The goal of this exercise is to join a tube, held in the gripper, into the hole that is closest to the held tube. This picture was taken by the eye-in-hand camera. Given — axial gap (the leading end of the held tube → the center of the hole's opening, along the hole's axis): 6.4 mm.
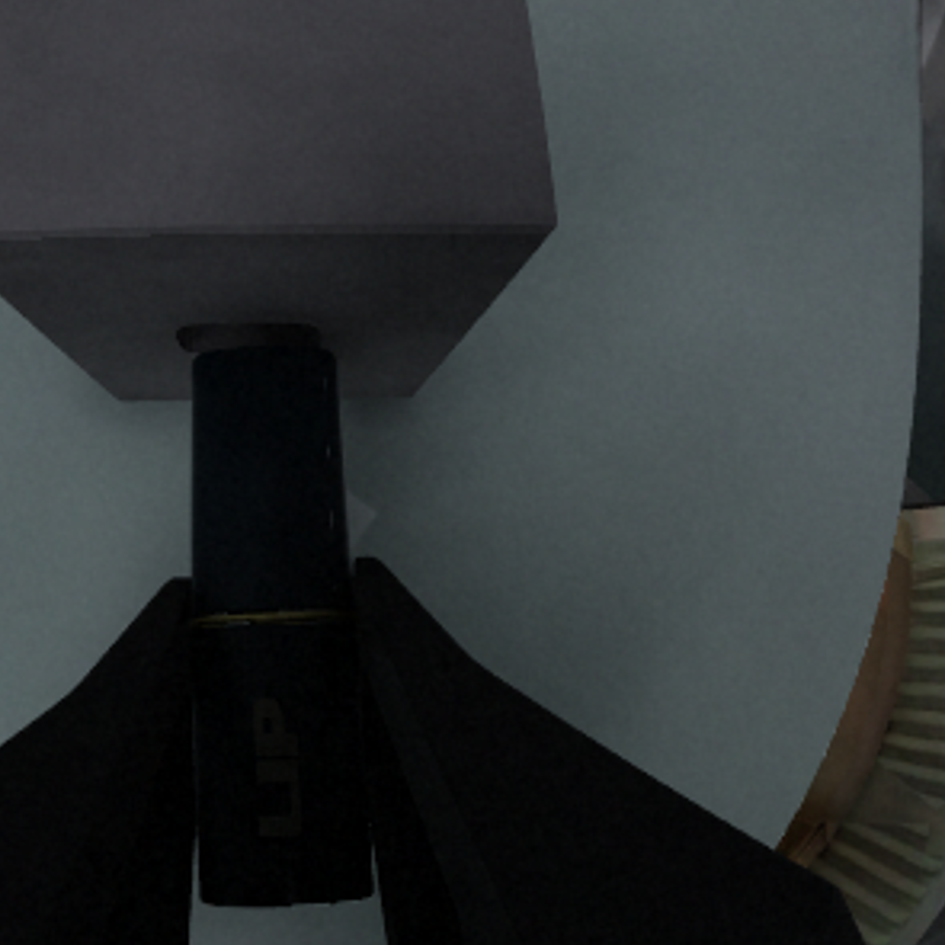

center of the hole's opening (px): [249, 339]

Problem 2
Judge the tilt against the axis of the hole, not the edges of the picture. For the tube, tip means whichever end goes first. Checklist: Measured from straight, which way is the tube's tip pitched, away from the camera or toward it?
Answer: The tip is pitched 15° away from the camera.

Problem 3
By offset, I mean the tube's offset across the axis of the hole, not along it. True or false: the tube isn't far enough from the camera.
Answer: True

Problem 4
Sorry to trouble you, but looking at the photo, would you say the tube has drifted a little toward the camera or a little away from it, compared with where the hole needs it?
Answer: toward
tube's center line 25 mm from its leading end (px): [270, 541]
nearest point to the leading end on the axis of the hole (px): [249, 380]
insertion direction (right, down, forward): [-0.03, -0.97, 0.24]
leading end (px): [264, 374]
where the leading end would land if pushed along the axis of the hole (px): [264, 331]
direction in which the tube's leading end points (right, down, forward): [-0.06, -0.87, 0.48]
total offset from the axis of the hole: 5.2 mm
